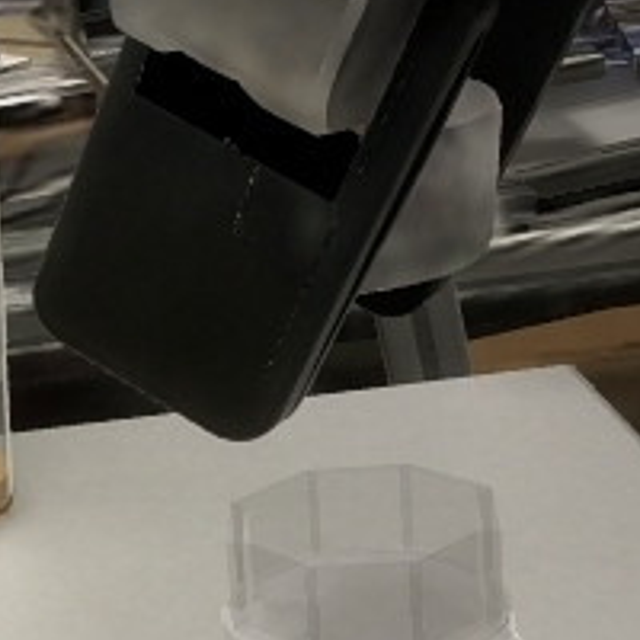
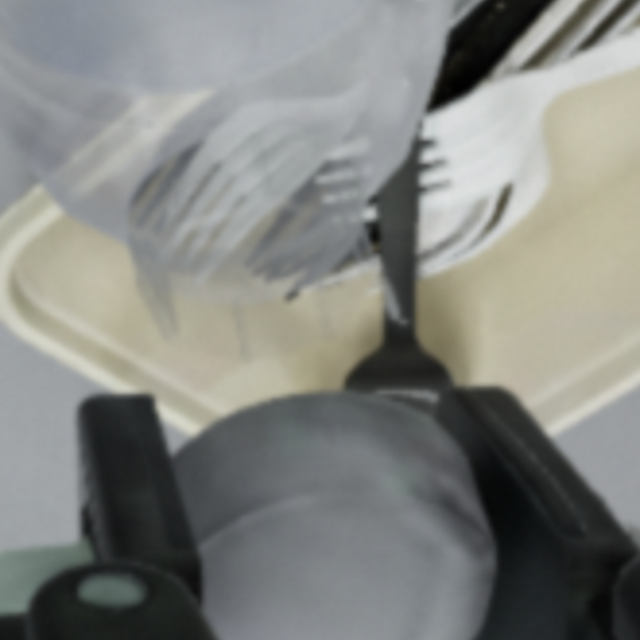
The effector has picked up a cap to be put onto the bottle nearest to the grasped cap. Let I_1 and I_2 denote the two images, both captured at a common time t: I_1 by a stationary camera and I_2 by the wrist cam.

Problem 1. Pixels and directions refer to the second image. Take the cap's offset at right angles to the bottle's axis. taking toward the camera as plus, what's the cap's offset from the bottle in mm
-3.2 mm
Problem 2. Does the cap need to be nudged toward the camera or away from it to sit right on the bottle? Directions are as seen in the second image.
Toward it
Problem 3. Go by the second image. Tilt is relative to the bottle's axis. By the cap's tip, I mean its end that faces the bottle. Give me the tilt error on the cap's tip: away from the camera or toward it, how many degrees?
Away from the camera, 5°
